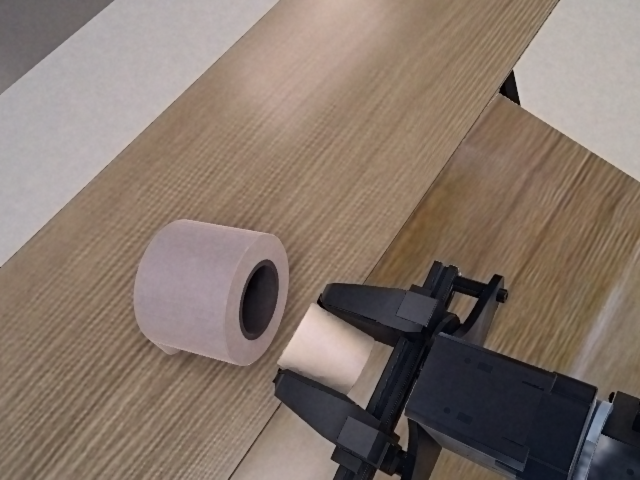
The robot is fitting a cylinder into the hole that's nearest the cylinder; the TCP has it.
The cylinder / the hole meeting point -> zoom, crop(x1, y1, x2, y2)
crop(220, 220, 420, 420)
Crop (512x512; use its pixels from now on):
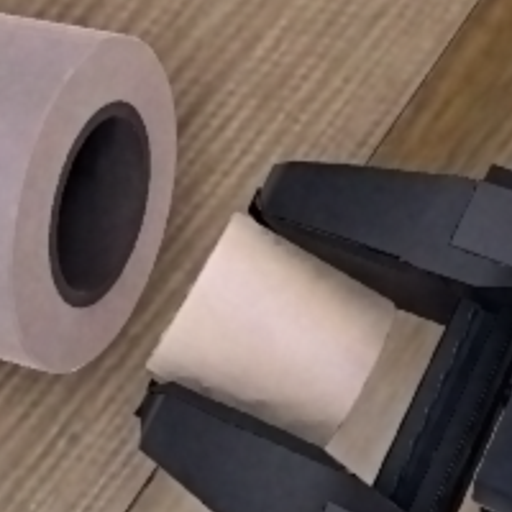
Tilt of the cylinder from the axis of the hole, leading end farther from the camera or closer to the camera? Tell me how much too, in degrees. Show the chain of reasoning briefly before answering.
If it were straight, the cylinder would be seen about 68° from end-on
It's seen about 91° from end-on
Its back end leans 91 - 68 = 23° farther from the camera, so its leading end points closer to the camera
=> closer, 23°
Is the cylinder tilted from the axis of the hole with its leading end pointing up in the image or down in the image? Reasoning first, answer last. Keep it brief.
Leading end at (190, 287)
30 mm back along its center line: (350, 381)
If it were straight, that would be at (365, 329)
The difference has a component of 57.2 px down in the image
At about 6.43 px/mm, that's 57.2 / 6.43 = 8.9 mm
Its back end leans asin(8.9 / 30) = 17° that way, so its leading end points up in the image
=> up
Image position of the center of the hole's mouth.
(102, 204)
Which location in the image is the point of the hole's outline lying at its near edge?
(62, 192)
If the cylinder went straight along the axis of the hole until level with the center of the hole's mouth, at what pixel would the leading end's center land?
(94, 264)
